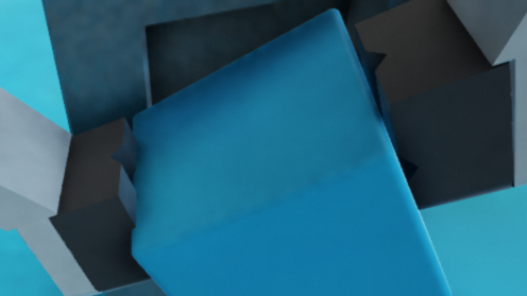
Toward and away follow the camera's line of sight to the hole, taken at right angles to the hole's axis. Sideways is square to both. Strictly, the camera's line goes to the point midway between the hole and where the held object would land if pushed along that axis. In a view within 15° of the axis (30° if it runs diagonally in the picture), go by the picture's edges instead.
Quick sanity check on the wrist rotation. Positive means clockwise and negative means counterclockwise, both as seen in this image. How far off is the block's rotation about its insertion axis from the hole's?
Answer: -24.6°

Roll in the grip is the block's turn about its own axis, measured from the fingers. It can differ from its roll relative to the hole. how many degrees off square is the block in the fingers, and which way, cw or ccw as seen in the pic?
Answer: 7.7° ccw

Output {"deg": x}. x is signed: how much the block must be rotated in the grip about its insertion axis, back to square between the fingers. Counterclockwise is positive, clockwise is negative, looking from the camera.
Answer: {"deg": -7.7}

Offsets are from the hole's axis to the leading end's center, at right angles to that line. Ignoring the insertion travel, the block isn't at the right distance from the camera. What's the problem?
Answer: It's too far from the camera.

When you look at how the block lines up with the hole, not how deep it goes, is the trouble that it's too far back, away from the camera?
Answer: Yes
